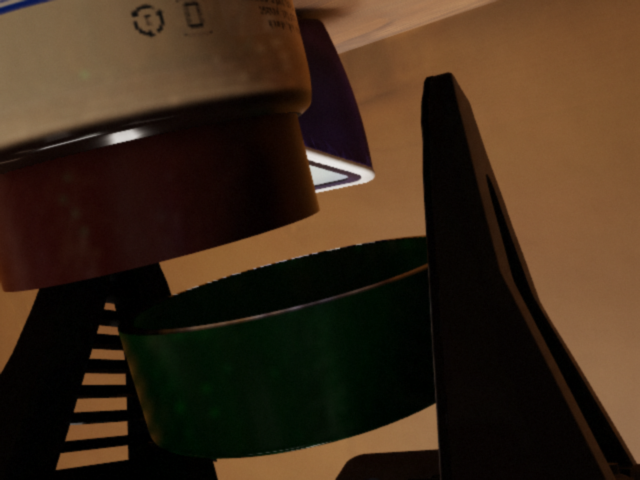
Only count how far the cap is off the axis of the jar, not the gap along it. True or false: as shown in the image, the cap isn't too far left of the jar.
True

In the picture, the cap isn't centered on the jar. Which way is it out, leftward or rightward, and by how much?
Rightward, 21.1 mm

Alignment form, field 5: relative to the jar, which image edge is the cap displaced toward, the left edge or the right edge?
Right edge

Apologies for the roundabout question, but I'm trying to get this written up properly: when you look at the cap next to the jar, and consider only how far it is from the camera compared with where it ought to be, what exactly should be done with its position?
Move it farther from the camera

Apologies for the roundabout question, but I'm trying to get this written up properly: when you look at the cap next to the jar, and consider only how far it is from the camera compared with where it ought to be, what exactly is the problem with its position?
It's too close to the camera

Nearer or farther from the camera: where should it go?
farther
